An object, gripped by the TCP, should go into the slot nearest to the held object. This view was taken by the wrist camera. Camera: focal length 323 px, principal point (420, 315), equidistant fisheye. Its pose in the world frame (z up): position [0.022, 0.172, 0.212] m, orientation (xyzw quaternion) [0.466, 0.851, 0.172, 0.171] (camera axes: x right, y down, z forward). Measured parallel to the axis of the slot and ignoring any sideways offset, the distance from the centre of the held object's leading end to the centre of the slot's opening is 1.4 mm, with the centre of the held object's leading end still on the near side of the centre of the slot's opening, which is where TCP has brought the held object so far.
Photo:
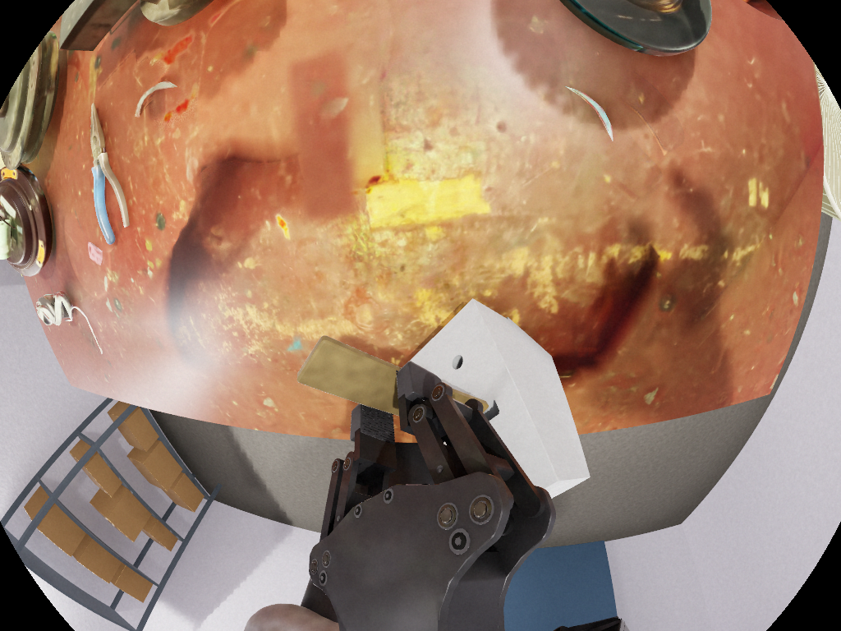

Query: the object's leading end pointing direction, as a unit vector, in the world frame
[0.17, 0.91, -0.39]
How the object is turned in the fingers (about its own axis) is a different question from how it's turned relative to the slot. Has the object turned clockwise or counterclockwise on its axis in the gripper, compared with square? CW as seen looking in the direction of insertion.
Counterclockwise
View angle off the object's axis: 41 degrees
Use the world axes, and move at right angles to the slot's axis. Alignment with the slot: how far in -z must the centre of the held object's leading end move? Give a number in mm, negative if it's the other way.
-1.3
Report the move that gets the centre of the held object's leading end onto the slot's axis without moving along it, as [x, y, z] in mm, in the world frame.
[-1.0, 0.8, 1.3]
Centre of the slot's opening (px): (478, 419)
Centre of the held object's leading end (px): (474, 417)
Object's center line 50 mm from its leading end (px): (402, 394)
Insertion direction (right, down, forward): [0.76, 0.35, 0.55]
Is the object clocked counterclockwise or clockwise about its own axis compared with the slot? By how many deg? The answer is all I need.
Counterclockwise, 11 degrees
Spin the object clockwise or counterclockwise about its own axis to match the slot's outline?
Clockwise
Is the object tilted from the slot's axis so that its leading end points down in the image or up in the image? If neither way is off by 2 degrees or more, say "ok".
Down
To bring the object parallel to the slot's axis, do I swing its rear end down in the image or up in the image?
Down
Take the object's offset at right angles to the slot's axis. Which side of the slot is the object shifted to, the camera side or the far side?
The far side, 1.8 mm.
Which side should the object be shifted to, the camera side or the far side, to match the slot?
The camera side, 1.8 mm.
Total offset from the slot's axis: 1.8 mm
